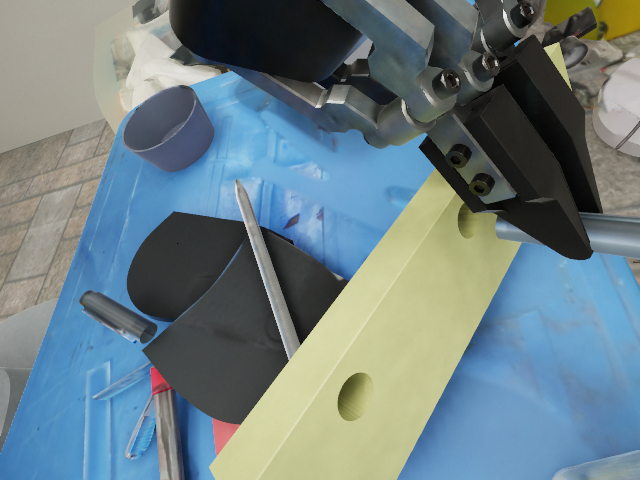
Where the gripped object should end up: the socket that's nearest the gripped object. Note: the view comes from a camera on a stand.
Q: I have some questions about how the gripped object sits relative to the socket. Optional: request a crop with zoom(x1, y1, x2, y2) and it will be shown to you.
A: zoom(350, 80, 620, 350)
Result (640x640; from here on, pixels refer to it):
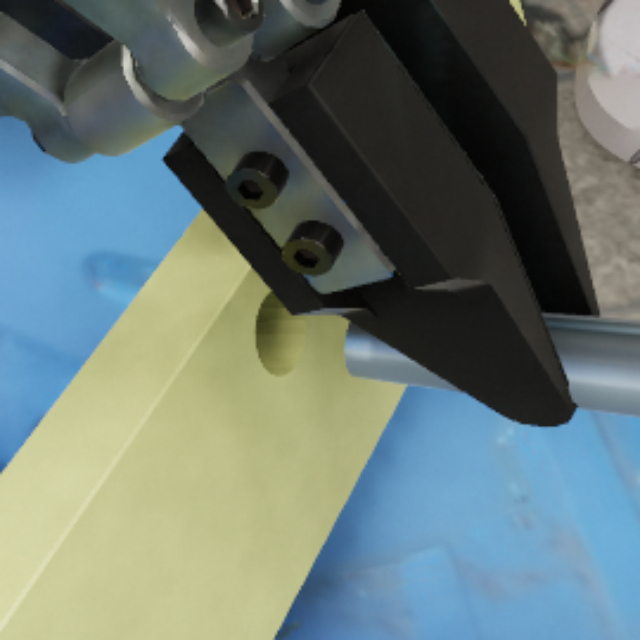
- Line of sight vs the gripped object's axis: 68.9°
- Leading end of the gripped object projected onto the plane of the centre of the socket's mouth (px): (295, 338)
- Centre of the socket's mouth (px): (281, 332)
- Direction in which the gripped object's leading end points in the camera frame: [-0.65, -0.15, 0.75]
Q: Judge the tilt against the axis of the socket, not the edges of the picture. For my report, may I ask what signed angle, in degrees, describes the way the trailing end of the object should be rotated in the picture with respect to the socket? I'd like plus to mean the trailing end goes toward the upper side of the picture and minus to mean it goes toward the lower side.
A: +6.5°
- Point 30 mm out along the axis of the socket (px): (502, 330)
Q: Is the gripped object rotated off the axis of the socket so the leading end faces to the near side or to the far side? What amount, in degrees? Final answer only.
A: Near side, 5.6°
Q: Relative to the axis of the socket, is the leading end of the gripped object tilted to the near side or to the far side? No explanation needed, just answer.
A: Near side
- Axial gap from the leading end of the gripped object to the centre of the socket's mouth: 10.5 mm
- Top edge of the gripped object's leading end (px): (367, 299)
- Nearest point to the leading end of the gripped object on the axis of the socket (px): (348, 331)
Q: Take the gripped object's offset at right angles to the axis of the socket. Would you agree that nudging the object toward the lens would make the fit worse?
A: No
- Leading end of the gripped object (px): (362, 338)
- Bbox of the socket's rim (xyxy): [255, 288, 305, 376]
